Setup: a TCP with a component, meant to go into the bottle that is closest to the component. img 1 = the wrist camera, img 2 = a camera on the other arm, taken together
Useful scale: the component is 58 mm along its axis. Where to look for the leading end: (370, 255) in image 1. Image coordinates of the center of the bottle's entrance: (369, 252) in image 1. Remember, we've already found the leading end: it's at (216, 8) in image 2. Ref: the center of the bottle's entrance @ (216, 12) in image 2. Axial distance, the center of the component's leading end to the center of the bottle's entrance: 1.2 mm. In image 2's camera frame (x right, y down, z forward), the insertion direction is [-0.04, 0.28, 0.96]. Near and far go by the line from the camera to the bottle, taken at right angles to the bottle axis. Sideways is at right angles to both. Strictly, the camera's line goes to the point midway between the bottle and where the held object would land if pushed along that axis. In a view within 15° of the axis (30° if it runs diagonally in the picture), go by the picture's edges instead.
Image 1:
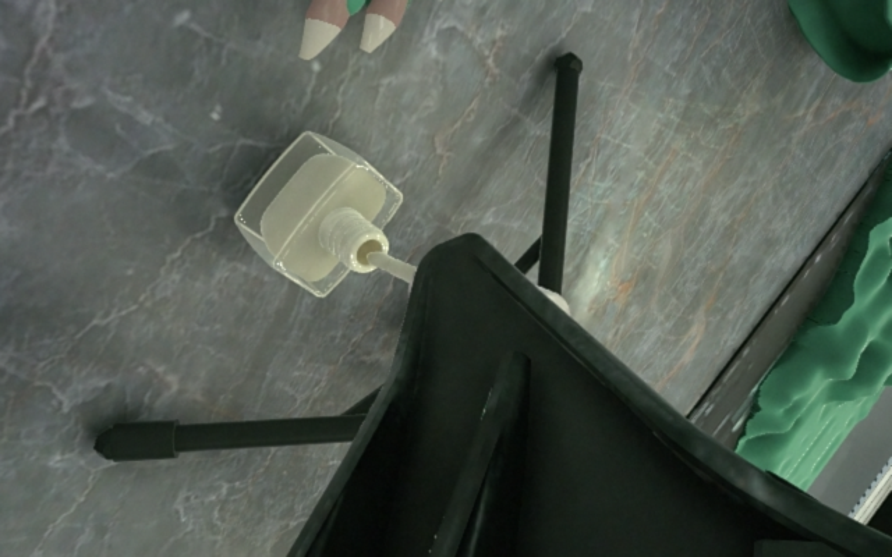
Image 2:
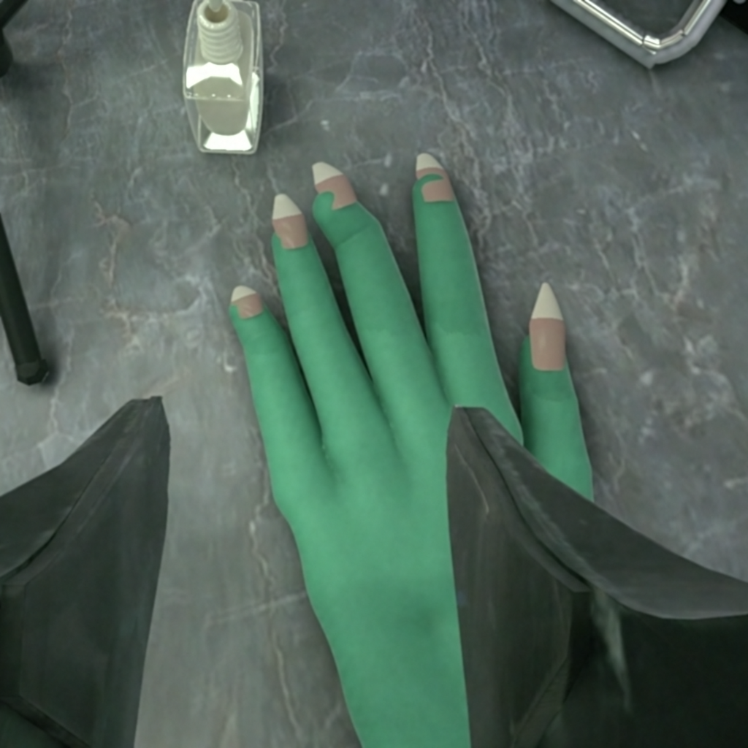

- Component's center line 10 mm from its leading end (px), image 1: (393, 266)
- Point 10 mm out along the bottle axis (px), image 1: (392, 269)
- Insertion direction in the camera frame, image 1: [-0.59, -0.41, 0.70]
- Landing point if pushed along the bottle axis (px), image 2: (217, 11)
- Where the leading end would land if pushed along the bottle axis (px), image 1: (368, 253)
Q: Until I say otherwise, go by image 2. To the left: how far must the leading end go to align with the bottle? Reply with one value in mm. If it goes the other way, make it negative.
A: 0.3
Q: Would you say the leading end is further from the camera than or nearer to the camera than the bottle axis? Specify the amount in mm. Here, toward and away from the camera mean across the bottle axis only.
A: Further, 0.3 mm
